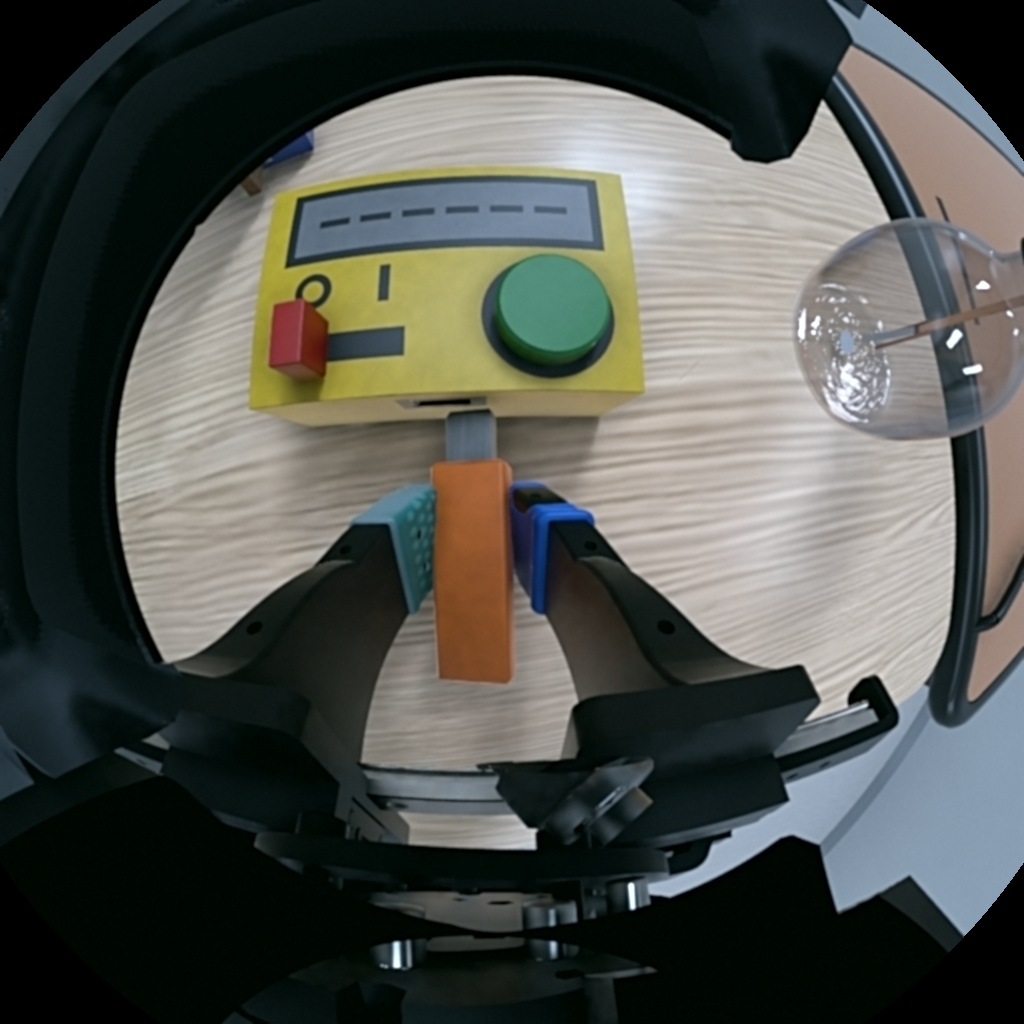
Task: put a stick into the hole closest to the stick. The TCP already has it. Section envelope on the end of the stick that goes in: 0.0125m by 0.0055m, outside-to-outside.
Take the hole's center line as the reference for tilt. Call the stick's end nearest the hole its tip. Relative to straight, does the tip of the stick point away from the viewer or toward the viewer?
away
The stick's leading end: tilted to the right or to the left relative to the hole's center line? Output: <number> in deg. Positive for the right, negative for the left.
1
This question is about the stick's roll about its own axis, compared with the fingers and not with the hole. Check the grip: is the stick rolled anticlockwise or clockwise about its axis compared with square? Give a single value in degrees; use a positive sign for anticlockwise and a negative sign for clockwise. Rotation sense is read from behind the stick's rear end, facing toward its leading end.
12
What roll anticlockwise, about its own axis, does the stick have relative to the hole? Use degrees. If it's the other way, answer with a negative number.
14
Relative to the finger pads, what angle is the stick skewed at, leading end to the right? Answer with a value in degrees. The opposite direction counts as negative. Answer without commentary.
0
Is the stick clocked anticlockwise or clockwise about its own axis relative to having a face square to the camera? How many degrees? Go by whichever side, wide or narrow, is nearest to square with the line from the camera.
16° anticlockwise
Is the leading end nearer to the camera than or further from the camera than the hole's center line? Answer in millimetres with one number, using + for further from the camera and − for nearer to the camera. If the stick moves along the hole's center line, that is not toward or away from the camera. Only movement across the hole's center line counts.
-2
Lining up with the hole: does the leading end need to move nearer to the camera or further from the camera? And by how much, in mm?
2 mm further
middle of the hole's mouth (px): (442, 402)
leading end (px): (471, 411)
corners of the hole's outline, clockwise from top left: (413, 401), (468, 399), (470, 404), (418, 406)
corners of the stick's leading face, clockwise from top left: (445, 411), (491, 406), (496, 412), (452, 416)
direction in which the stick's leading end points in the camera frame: [-0.02, -1.00, 0.04]
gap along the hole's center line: 3 mm
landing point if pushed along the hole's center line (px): (470, 400)
